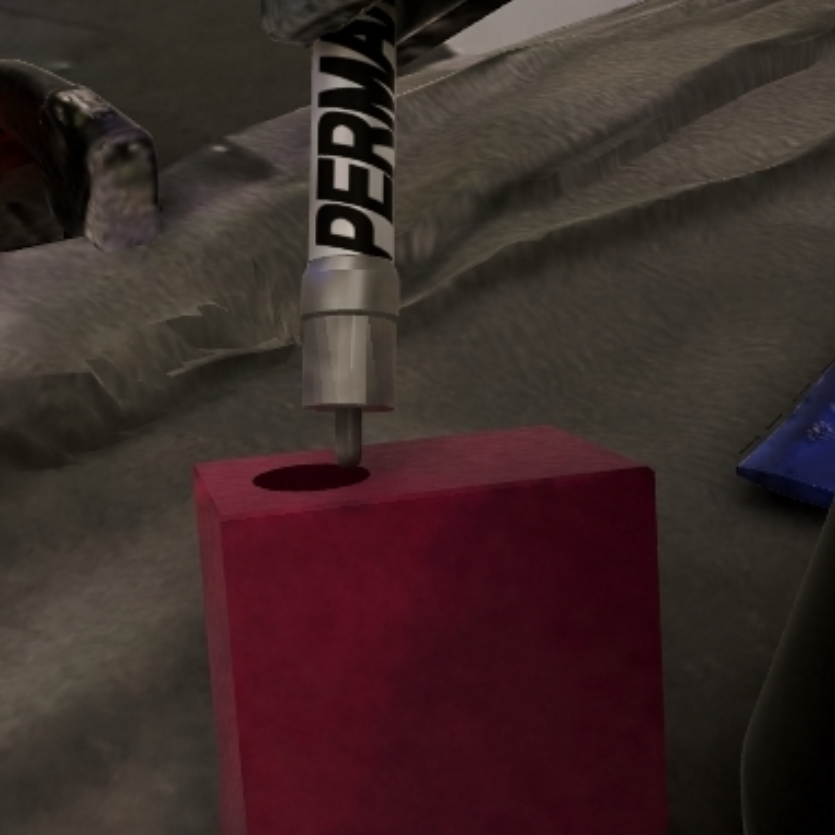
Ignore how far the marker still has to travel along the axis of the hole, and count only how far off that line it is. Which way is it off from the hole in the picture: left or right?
Right
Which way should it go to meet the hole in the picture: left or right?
Left
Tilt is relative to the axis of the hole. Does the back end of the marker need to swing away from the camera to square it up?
No
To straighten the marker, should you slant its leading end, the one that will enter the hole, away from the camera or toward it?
away
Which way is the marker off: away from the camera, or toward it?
away
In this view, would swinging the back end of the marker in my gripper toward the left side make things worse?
No
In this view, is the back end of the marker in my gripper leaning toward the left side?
No
